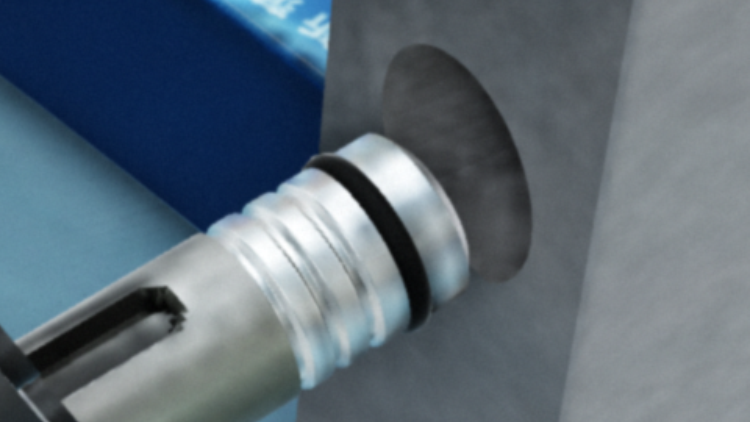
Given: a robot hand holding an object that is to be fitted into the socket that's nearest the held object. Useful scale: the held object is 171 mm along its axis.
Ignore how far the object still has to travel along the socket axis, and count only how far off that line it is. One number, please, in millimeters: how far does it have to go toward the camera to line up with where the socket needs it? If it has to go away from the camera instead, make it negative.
+3.1 mm
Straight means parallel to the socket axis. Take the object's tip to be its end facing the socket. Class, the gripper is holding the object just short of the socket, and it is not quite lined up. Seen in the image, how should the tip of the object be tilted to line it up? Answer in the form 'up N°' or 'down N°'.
down 7°
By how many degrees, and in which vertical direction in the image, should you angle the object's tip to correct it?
7° down
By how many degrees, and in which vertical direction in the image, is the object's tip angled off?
7° up
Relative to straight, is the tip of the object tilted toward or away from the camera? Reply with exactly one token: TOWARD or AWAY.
TOWARD
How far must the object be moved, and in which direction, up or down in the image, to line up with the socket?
2.5 mm up
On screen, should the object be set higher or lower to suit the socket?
higher
